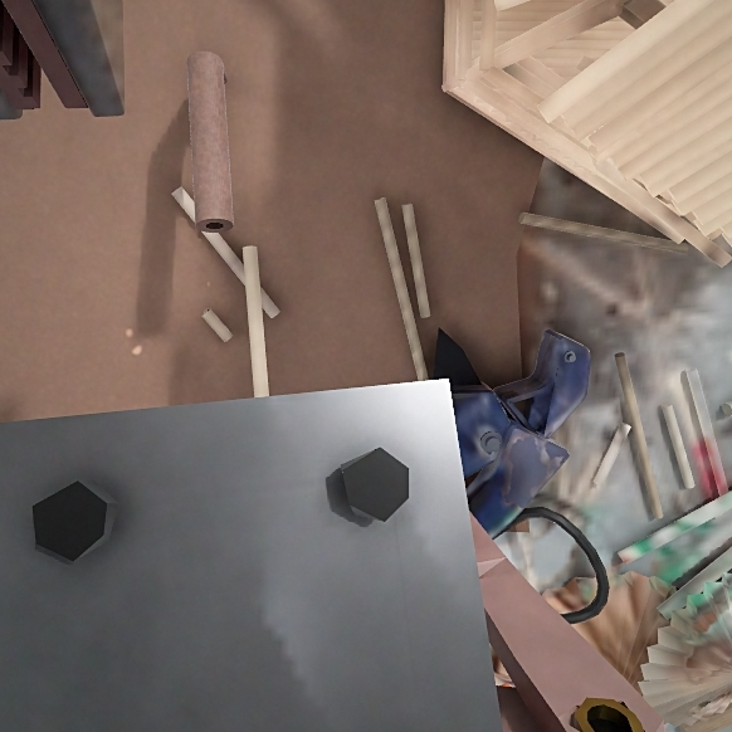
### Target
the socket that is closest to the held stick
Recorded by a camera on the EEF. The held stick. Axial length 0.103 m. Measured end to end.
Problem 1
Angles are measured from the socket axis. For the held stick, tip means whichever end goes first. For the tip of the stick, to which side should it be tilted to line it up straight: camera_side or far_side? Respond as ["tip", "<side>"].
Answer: ["tip", "far_side"]
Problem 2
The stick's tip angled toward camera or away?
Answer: toward
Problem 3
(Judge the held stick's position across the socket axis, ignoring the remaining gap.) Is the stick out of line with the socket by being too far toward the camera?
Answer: No
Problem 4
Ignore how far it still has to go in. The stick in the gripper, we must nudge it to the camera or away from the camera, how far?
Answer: To the camera, 2.9 mm.
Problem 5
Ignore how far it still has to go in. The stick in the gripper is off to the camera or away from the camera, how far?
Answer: Away from the camera, 2.9 mm.
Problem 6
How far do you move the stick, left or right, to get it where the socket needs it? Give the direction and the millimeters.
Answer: 9.8 mm left
